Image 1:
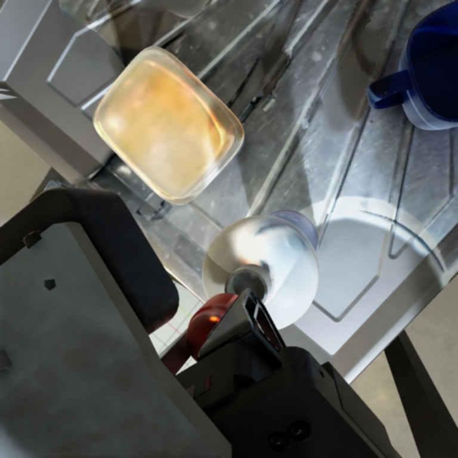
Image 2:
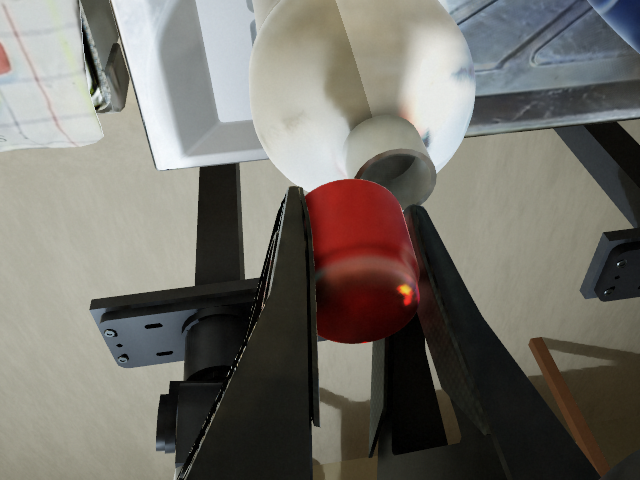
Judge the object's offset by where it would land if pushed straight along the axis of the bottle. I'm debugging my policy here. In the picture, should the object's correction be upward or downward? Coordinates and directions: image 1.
Upward

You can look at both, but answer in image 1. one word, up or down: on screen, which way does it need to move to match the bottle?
up

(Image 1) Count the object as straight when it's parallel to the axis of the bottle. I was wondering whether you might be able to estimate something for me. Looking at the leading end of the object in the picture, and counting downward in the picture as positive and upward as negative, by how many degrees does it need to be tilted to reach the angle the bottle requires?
+3°

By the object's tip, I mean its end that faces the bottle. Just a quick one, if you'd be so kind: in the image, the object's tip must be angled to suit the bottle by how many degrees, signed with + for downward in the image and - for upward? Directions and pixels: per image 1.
+3°

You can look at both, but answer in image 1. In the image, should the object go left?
No

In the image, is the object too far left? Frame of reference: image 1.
Yes
